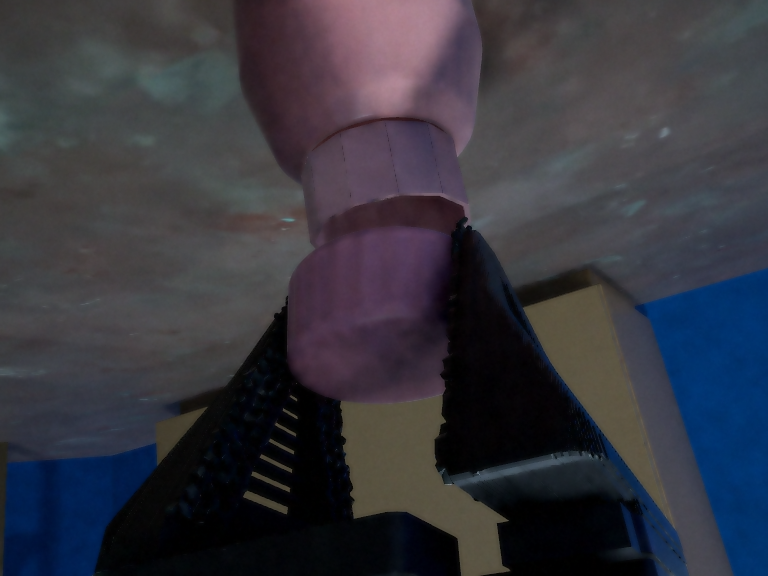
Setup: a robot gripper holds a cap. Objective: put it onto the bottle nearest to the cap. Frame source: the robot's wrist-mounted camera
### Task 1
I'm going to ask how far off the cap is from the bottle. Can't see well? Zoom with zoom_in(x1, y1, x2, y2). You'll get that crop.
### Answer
zoom_in(240, 80, 590, 430)
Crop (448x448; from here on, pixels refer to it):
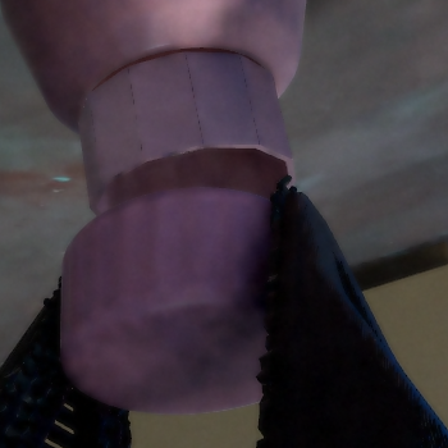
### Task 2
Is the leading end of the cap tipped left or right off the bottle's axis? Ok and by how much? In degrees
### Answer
4° right
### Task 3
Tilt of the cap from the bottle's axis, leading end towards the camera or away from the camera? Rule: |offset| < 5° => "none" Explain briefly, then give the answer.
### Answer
If it were straight, the cap would be seen about 71° from end-on
It's seen about 57° from end-on
Its back end leans 71 - 57 = 14° towards the camera, so its leading end points away from the camera
Answer: away
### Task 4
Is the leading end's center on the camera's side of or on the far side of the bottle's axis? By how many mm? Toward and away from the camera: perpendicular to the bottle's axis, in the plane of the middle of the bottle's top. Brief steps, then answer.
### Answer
Leading end at (188, 259), bottle at (194, 194)
Gap along the axis ≈ 16.9 mm
Pushed straight on, it lands at (175, 188)
Its miss has a component of 9.6 px towards the camera
Scale that way ≈ 1.81 px/mm
Offset = 9.6 / 1.81 = 5.3 mm
Answer: 5.3 mm to the camera's side
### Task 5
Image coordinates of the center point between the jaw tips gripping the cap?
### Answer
(187, 251)
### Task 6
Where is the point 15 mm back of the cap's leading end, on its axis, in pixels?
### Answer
(193, 320)
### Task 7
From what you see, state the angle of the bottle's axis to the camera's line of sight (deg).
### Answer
66
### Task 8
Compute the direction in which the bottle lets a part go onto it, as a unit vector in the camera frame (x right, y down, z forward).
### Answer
[-0.17, -0.93, 0.31]
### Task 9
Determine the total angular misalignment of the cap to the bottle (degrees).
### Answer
15
